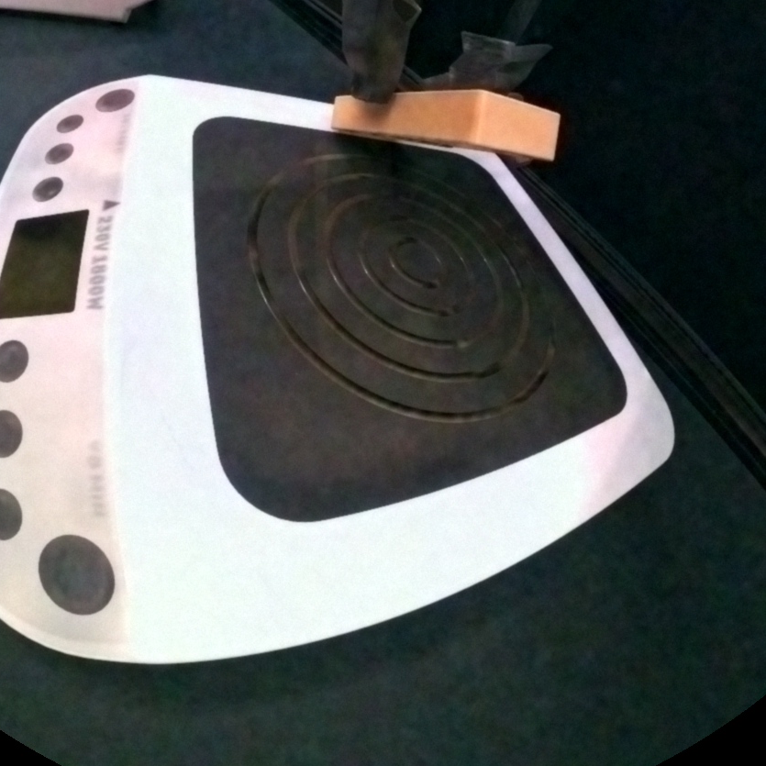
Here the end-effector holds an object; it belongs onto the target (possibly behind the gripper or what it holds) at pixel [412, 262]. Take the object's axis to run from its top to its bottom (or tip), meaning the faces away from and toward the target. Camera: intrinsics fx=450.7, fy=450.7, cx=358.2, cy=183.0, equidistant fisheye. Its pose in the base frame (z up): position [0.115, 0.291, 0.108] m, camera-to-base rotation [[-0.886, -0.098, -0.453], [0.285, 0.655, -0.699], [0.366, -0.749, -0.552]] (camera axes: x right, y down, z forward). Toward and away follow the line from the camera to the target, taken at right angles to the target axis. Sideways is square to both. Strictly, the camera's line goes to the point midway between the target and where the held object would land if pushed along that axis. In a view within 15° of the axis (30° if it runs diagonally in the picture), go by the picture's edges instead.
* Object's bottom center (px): (420,142)
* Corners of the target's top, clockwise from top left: (140,72), (482,134), (691,439), (135,670)
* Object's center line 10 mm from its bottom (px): (426,107)
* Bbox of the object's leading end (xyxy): [327, 129, 555, 164]
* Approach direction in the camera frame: [-0.37, 0.75, 0.55]
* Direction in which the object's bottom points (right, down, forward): [-0.16, 0.98, 0.09]
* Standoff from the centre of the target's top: 20.5 mm
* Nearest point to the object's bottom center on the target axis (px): (451,204)
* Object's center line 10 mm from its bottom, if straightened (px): (436,113)
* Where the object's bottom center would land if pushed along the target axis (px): (390,197)

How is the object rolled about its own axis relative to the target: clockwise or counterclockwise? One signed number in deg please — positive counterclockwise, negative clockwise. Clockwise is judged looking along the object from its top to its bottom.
-0.5

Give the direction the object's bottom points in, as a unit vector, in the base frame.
[0.00, 0.54, -0.84]

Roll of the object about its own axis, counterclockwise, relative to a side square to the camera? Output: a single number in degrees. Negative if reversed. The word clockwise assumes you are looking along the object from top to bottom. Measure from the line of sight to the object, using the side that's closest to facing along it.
33.5

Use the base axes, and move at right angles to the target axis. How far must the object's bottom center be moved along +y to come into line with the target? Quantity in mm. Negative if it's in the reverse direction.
25.1

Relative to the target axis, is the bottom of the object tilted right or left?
Right

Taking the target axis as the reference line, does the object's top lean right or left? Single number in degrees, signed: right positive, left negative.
-21.0

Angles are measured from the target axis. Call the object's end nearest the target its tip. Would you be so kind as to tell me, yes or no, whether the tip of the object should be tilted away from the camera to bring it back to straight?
Yes

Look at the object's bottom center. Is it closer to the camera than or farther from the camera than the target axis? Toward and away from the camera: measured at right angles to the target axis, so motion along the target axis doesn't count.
Farther

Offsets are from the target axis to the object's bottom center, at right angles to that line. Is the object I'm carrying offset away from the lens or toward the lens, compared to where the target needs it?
It's offset away from the lens.

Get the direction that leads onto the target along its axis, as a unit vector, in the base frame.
[0.00, 0.00, -1.00]

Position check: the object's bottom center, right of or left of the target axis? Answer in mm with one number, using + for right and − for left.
-14.6

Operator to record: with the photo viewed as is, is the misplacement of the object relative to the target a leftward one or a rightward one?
Leftward

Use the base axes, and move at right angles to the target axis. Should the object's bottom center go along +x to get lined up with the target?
Yes
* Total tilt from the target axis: 32.4 degrees
